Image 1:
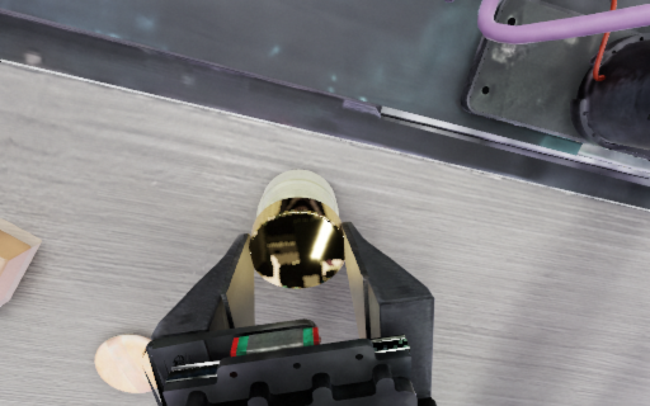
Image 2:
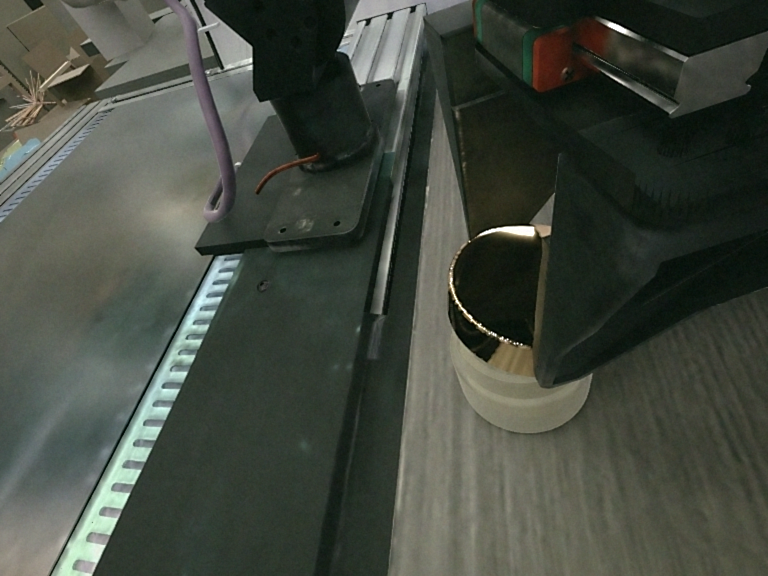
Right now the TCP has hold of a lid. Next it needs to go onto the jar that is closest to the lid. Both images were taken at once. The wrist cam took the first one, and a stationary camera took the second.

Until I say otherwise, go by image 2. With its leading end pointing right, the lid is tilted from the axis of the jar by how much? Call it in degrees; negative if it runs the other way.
-10

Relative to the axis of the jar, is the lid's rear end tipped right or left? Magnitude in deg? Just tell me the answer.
10 degrees right

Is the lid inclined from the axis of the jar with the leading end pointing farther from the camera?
No

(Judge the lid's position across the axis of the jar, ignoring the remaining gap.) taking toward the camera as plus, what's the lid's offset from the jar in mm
-1 mm
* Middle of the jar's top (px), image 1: (297, 227)
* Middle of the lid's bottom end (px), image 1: (298, 237)
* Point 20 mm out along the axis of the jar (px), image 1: (296, 241)
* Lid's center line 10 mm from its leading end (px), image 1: (298, 247)
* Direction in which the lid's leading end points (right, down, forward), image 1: [-0.08, -0.50, 0.86]
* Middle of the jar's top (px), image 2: (517, 321)
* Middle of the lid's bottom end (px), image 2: (526, 307)
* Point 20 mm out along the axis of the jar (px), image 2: (515, 288)
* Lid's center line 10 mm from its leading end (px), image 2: (531, 288)
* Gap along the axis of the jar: 7 mm
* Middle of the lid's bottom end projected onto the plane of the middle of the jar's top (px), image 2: (527, 317)
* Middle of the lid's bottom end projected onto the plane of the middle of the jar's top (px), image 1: (298, 232)
